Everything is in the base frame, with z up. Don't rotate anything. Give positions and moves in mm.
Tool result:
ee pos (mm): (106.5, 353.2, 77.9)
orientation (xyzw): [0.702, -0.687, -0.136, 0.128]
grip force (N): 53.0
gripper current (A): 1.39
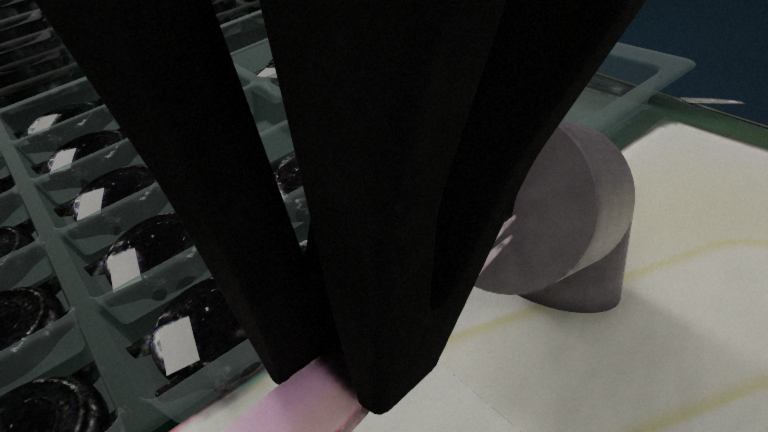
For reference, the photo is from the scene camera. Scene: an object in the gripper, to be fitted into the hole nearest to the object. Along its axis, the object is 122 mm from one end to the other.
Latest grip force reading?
53.0 N
